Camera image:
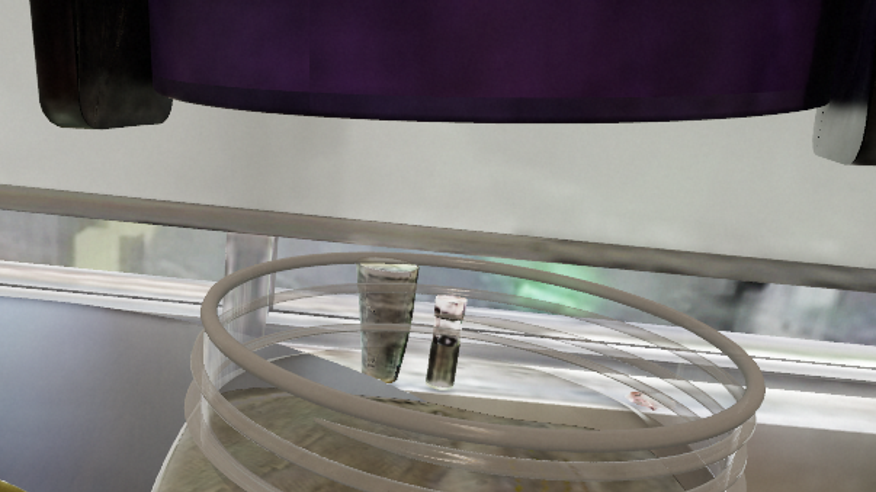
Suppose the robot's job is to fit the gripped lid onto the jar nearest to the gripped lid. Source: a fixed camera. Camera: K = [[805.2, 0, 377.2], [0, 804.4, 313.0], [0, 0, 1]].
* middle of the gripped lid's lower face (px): (479, 84)
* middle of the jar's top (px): (472, 314)
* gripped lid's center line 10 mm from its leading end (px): (482, 12)
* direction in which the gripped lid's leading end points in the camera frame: [0.00, 0.94, 0.35]
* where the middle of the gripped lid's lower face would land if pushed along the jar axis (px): (449, 313)
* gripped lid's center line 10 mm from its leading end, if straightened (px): (488, 13)

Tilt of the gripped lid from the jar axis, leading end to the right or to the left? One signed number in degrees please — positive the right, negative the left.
+5

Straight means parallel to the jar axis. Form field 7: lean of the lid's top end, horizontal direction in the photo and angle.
Left, 5°

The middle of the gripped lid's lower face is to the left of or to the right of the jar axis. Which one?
left

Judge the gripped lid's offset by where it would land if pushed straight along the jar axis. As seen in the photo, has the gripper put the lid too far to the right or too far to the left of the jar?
It has put it too far to the left.

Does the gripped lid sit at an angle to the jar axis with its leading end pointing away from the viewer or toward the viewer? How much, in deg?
away, 4 degrees

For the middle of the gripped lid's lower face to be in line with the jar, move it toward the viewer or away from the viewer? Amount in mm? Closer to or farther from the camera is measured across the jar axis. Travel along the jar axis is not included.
away, 1.3 mm

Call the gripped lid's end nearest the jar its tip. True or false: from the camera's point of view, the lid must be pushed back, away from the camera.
True
